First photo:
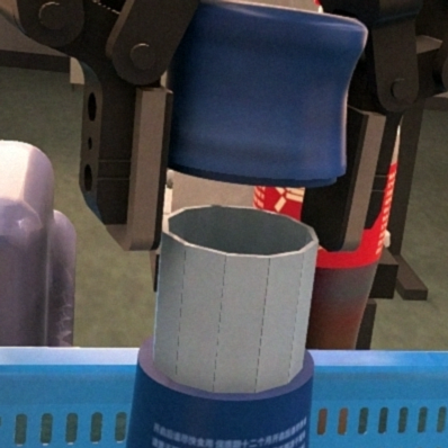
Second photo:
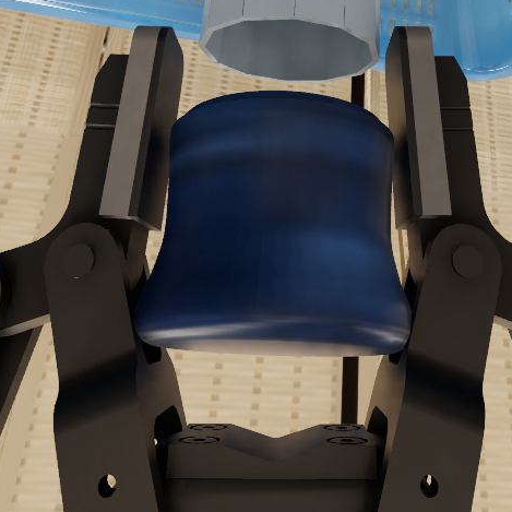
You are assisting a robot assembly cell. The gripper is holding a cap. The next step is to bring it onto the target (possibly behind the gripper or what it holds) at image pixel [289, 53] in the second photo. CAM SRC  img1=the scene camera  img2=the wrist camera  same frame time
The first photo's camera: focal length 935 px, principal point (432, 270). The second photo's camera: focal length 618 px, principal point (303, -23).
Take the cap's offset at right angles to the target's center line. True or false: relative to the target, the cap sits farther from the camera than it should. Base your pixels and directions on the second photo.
True
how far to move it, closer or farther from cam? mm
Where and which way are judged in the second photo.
closer, 2.7 mm
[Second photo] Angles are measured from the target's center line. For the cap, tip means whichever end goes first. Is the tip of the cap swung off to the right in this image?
No.
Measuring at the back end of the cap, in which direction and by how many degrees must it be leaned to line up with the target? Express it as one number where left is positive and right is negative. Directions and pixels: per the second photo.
+2°
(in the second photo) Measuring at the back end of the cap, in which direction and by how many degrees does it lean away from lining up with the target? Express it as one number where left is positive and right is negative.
-2°
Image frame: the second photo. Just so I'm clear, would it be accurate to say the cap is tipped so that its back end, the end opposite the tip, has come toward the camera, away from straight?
Yes
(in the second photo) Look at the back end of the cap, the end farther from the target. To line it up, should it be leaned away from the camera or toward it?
Away
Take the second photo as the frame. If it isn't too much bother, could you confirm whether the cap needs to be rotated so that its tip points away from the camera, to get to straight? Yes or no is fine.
No
